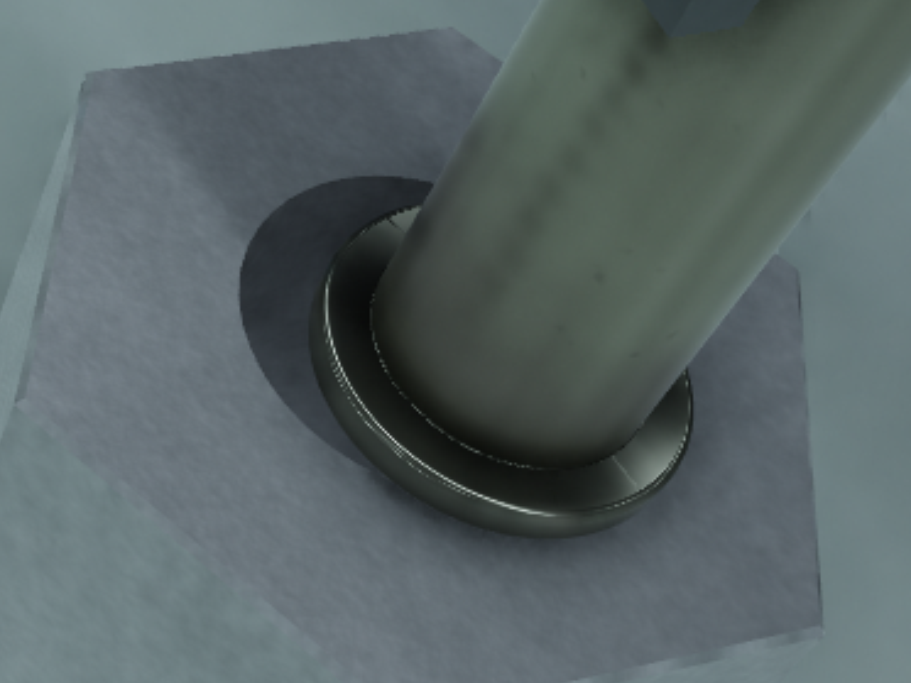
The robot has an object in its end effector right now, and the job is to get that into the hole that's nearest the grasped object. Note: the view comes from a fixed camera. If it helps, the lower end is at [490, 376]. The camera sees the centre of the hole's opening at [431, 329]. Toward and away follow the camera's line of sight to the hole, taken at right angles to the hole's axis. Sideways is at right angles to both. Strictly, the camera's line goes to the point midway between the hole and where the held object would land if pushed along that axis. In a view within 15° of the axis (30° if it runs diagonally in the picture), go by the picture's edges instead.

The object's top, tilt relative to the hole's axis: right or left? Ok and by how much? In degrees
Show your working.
Lower end at [490, 376]
30 mm back along its center line: [678, 94]
If it were straight, that would be at [674, 91]
The difference has a component of 5.4 px right
At about 17.51 px/mm, that's 5.4 / 17.51 = 0.3 mm
Its top leans asin(0.3 / 30) = 1° that way, so its lower end points left
So: Right, 1°
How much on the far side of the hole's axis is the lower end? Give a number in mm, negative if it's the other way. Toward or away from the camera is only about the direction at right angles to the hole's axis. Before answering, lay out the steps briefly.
Lower end at [490, 376], hole at [431, 329]
Gap along the axis ≈ 0.5 mm
Pushed straight in, it lands at [487, 380]
Its miss has a component of 15.1 px toward the camera
Scale that way ≈ 10.53 px/mm
Offset = 15.1 / 10.53 = 1.4 mm
So: -1.4
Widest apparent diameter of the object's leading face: 400 px
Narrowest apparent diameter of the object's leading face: 283 px
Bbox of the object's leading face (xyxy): [305, 224, 675, 543]
